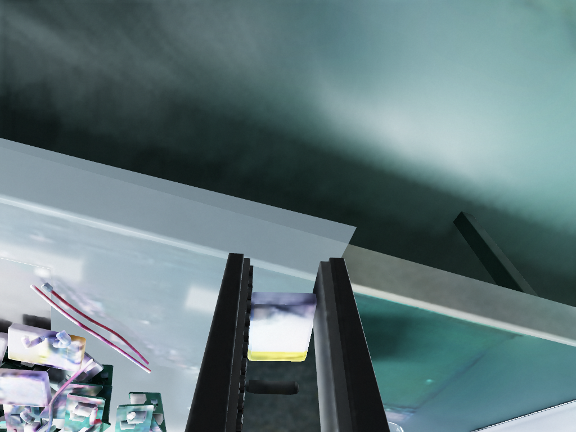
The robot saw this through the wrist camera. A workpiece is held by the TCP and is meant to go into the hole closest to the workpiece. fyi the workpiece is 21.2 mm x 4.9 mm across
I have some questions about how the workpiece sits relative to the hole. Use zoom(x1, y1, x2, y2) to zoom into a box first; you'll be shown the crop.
zoom(180, 242, 370, 432)
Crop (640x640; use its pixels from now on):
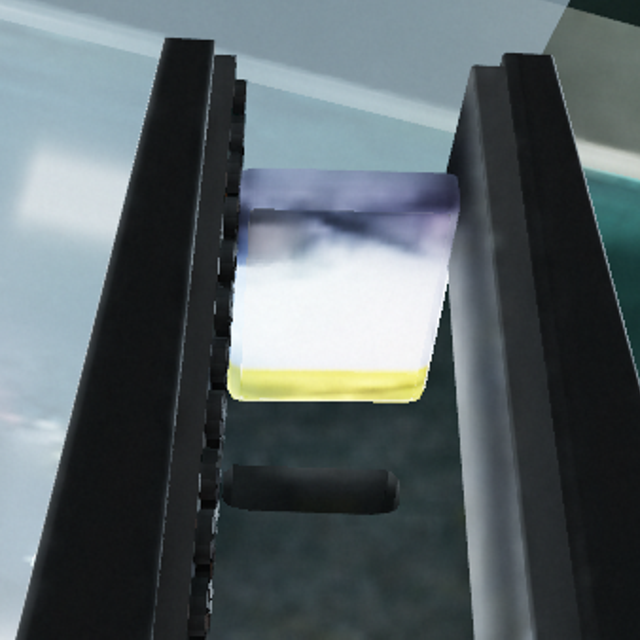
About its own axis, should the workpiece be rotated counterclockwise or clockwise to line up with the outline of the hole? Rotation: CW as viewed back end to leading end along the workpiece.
clockwise
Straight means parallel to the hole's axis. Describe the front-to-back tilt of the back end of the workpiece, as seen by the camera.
Leaning toward the camera
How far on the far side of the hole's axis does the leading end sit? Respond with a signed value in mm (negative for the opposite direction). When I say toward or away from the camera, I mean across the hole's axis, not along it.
-3.4
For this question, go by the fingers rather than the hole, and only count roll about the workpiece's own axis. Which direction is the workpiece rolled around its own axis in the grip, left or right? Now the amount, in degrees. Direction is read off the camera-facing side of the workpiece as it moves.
1° right
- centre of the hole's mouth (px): (311, 489)
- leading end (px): (325, 387)
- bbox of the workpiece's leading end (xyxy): [226, 367, 422, 407]
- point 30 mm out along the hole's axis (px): (333, 338)
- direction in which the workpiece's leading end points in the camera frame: [-0.09, 0.81, 0.58]
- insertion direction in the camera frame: [-0.10, 0.82, 0.56]
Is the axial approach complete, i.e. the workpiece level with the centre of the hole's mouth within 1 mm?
no
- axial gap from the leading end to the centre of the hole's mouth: 26.1 mm
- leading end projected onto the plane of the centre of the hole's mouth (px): (306, 516)
